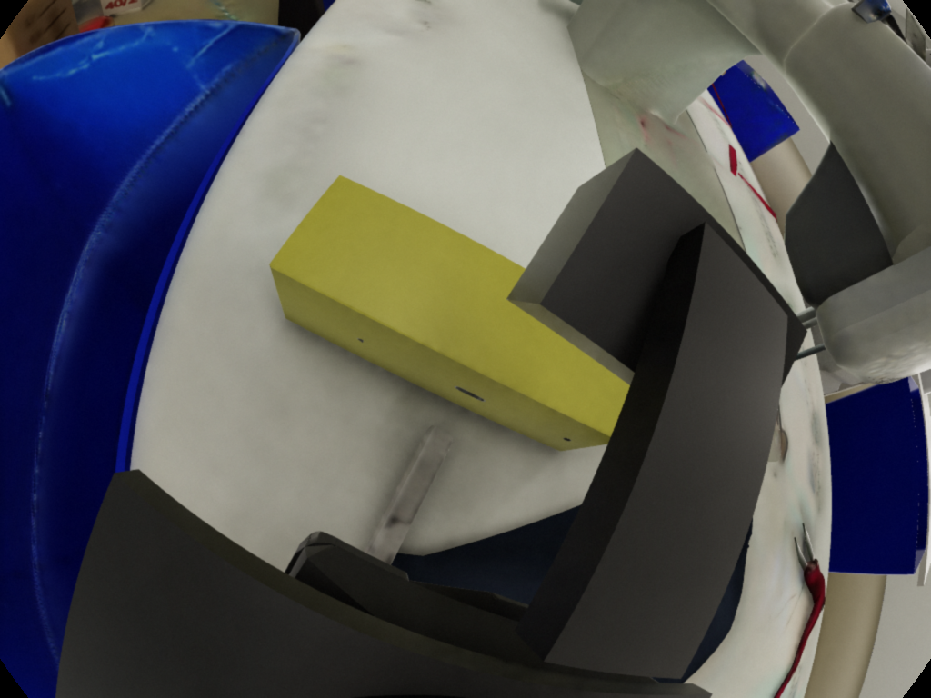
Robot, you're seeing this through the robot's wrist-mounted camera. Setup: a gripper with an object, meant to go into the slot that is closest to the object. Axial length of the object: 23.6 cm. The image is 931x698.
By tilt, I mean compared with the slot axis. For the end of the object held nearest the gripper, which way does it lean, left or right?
left
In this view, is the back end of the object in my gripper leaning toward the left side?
Yes
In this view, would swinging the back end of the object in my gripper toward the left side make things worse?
Yes
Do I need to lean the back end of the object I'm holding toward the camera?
No.
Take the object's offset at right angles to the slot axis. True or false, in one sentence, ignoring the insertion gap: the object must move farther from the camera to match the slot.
False, it must not move farther from the camera.
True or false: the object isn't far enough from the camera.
False
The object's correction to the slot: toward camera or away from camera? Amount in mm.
Toward camera, 2.8 mm.
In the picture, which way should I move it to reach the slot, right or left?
right
